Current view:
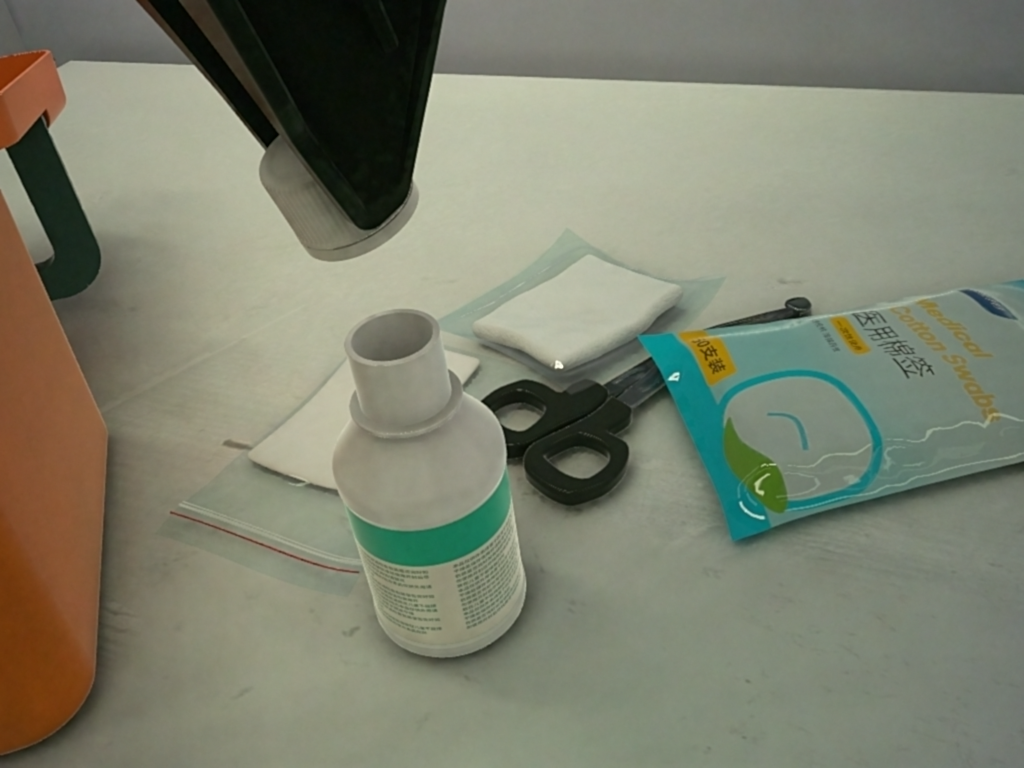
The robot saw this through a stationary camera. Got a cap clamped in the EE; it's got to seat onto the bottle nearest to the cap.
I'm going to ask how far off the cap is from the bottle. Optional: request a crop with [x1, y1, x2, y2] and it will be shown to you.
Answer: [270, 80, 590, 400]
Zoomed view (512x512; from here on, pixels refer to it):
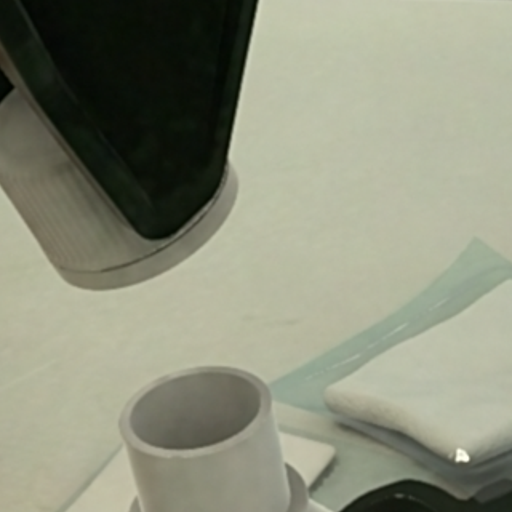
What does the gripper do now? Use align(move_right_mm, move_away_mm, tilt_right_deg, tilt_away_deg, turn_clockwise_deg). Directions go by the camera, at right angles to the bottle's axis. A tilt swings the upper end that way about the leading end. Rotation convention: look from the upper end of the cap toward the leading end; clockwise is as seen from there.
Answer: align(0.8, -2.9, 16, 6, 0)
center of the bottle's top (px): [195, 409]
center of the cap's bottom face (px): [145, 218]
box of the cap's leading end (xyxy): [53, 150, 239, 291]
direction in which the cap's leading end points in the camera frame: [0.35, 0.62, 0.70]
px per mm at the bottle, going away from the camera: 3.8
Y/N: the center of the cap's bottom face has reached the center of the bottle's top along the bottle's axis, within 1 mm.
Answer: no
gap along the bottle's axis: 0.030 m
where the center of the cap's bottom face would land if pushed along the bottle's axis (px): [187, 399]
